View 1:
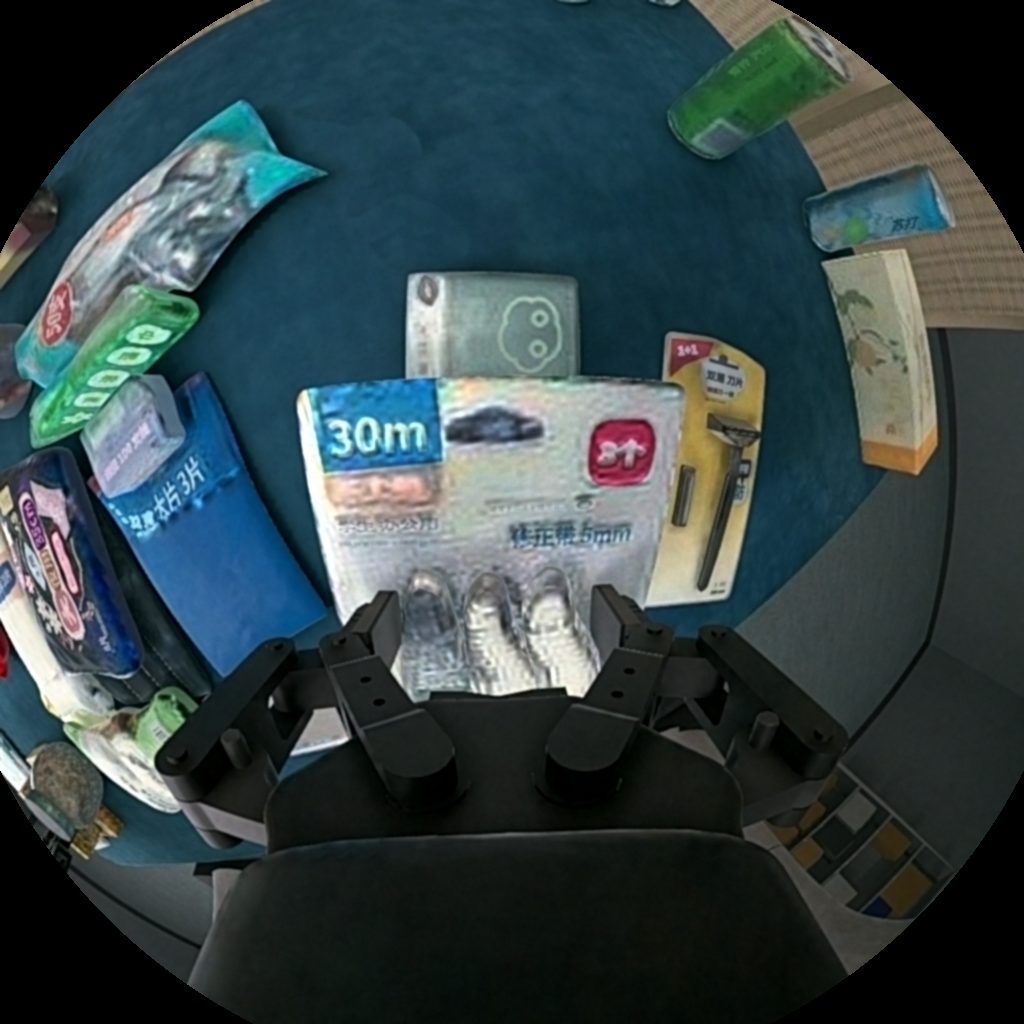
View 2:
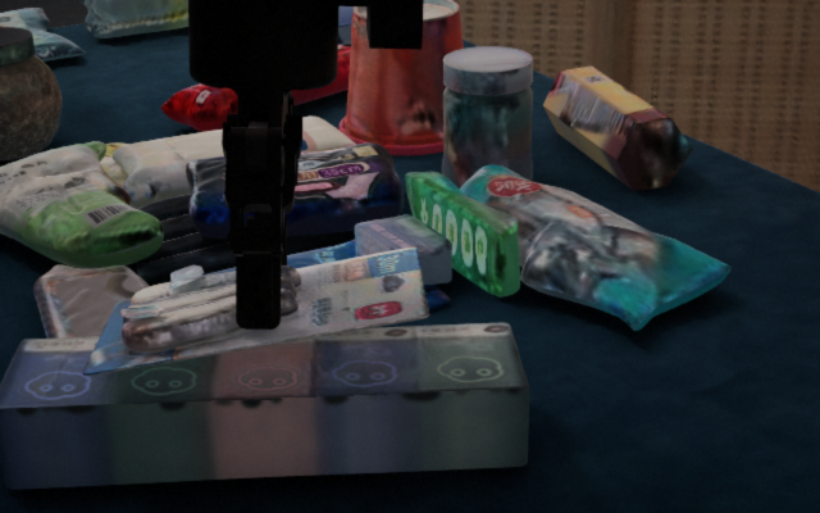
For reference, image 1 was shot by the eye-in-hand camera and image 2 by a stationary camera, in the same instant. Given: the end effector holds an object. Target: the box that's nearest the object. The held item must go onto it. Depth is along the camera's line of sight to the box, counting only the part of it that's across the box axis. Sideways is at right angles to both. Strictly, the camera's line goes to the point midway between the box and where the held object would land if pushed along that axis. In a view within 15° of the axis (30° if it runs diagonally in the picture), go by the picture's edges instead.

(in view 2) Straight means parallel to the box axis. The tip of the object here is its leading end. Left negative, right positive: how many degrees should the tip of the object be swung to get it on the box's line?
-7.8°
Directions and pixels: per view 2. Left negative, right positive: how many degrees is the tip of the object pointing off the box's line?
7.8°
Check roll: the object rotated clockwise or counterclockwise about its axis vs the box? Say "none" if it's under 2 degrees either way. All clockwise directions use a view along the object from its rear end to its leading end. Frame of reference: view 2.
none
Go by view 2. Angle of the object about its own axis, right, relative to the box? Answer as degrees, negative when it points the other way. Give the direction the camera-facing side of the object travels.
1.2
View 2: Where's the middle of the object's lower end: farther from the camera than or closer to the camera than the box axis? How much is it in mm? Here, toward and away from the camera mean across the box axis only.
Farther, 5.3 mm
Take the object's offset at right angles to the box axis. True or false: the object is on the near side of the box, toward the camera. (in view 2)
False
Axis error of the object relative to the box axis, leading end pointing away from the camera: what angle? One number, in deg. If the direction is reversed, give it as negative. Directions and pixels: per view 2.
-9.9
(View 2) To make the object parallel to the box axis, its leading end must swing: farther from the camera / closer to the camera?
Farther
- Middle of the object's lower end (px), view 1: (496, 610)
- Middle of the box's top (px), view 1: (496, 580)
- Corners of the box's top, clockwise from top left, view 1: (403, 268), (580, 277), (558, 761), (440, 779)
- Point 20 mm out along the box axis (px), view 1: (505, 599)
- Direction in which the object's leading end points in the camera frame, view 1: [-0.06, -0.39, 0.92]
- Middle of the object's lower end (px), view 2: (260, 310)
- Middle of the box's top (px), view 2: (264, 362)
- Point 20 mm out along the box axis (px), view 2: (261, 329)
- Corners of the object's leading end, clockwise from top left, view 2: (117, 304), (417, 247), (430, 317), (75, 384)
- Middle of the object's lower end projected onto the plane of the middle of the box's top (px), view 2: (263, 357)
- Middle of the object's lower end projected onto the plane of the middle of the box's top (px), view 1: (485, 581)
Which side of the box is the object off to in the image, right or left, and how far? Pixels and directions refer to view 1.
Left, 5.1 mm
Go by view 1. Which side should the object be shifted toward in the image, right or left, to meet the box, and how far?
Right, 5.1 mm
